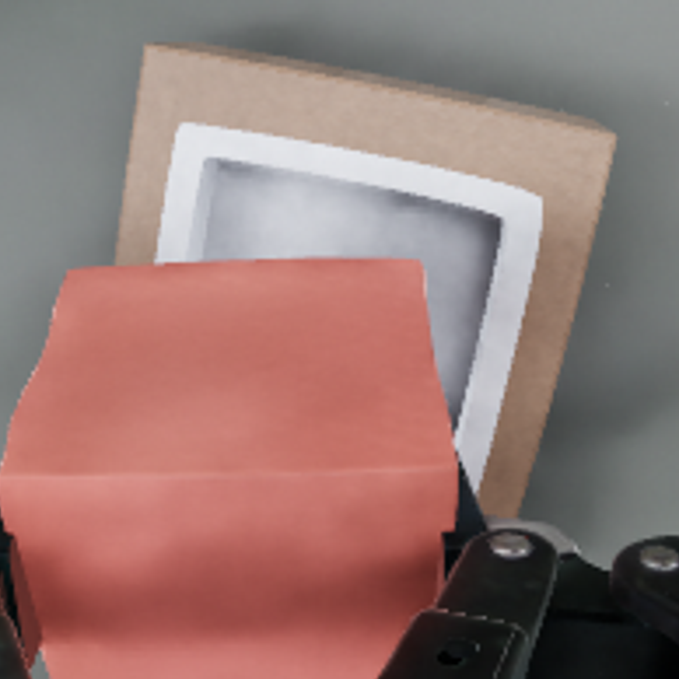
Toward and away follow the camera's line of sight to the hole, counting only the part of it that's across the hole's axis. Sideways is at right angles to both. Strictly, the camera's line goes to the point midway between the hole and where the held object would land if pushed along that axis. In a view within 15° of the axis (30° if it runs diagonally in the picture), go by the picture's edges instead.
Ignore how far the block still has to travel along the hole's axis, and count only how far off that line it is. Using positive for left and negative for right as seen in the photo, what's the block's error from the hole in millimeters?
+6.8 mm
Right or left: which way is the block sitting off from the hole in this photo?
left
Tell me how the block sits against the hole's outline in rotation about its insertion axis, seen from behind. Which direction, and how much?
Counterclockwise, 10 degrees
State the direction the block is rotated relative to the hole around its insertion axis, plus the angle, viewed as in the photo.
counterclockwise, 10°
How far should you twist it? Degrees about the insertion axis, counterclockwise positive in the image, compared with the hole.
-10
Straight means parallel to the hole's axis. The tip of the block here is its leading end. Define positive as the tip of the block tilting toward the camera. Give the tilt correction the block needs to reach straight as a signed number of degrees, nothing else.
-8
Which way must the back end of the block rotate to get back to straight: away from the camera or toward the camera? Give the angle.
Toward the camera, 8°
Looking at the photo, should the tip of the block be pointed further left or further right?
It should be pointed further right.
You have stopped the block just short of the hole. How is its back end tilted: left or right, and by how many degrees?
Right, 15°
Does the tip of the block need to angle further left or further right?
Further right
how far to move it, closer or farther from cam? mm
closer, 11.5 mm
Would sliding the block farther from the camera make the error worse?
Yes
